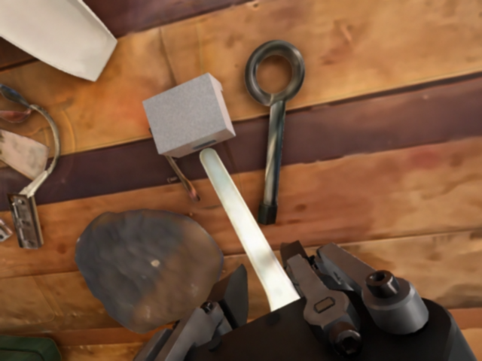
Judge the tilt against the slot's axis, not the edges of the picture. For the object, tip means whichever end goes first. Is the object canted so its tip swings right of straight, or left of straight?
Left
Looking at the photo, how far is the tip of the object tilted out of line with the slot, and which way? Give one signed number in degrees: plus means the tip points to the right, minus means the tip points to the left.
-10°
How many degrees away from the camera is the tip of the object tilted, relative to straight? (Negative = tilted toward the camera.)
10°
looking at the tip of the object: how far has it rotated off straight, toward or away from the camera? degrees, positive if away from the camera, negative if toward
+10°
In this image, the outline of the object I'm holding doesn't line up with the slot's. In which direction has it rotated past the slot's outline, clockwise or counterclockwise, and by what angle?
Clockwise, 19°.
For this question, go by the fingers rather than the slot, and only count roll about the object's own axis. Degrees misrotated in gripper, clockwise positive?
+16°
